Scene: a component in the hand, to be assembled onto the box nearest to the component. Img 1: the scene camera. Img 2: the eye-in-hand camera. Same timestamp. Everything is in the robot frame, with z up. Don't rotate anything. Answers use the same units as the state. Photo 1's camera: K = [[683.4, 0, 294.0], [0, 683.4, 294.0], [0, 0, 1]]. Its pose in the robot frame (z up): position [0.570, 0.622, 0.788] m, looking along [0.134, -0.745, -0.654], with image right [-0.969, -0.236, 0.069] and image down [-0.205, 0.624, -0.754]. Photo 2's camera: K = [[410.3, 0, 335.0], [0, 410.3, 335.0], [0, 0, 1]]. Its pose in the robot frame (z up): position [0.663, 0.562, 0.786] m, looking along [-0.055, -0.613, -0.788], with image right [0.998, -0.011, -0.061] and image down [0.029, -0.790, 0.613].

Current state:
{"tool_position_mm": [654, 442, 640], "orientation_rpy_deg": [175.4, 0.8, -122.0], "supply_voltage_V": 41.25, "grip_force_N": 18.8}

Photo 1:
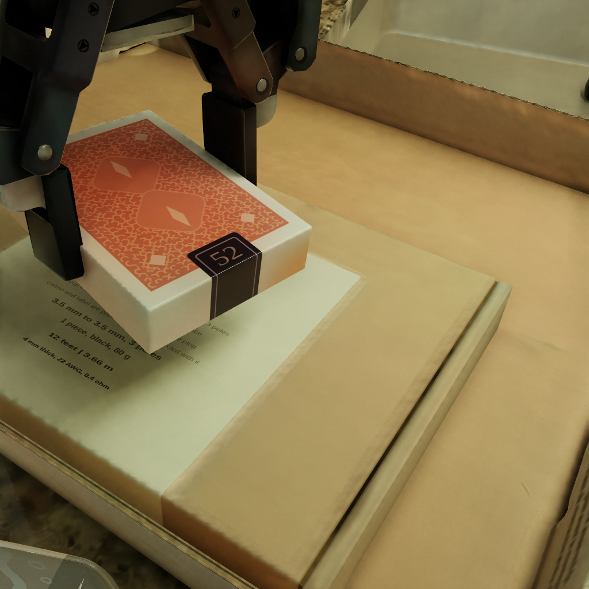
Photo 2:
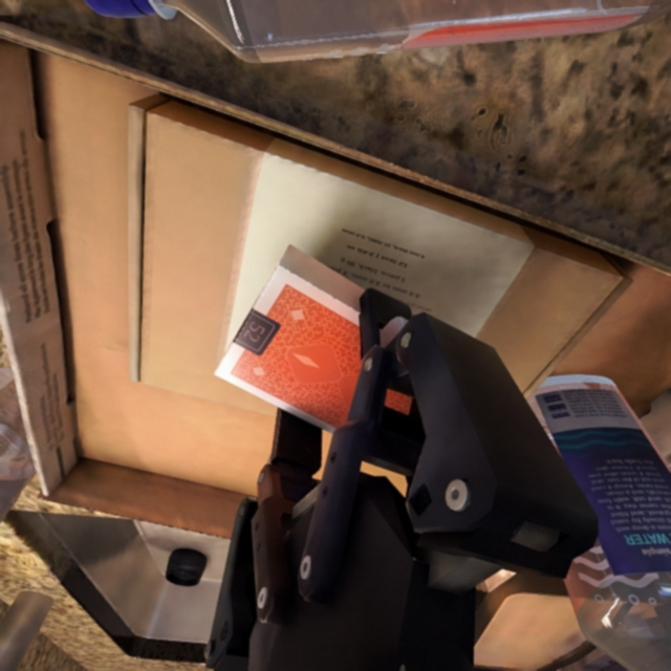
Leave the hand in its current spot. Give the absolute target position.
[654, 442, 640]
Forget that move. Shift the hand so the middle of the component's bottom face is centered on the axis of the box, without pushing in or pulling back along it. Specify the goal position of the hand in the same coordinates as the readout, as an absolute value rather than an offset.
[653, 425, 640]
